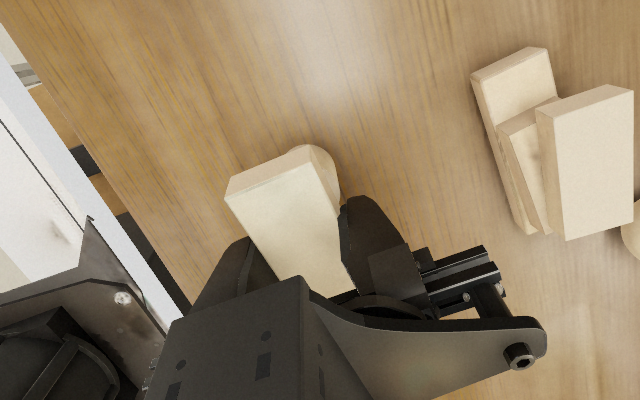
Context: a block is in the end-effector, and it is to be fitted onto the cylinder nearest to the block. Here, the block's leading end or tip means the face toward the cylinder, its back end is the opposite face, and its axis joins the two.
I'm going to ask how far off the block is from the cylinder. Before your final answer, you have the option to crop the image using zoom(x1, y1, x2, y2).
zoom(190, 90, 450, 350)
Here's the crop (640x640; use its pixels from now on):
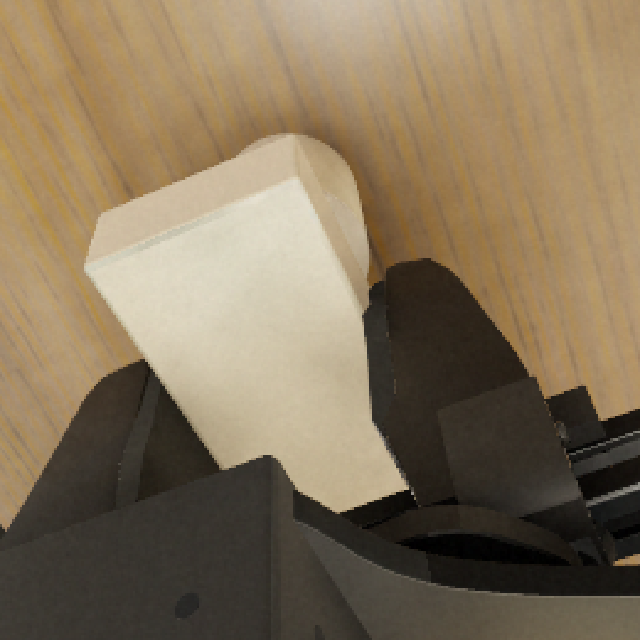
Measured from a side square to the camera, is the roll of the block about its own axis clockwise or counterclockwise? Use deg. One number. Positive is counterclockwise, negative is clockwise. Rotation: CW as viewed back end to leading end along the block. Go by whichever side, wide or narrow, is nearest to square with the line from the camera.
23
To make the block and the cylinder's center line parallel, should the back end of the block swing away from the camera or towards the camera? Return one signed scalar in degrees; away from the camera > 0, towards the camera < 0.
-5
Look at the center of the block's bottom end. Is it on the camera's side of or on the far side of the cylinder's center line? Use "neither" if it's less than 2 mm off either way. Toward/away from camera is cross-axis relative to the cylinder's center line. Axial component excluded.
neither
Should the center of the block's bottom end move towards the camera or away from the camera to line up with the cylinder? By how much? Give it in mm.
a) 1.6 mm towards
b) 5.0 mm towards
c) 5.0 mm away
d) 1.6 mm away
d
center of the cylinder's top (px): (291, 260)
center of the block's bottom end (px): (286, 336)
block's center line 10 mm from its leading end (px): (287, 376)
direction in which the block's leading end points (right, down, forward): [-0.05, -0.52, 0.85]
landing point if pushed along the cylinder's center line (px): (286, 252)
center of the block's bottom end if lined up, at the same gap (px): (292, 345)
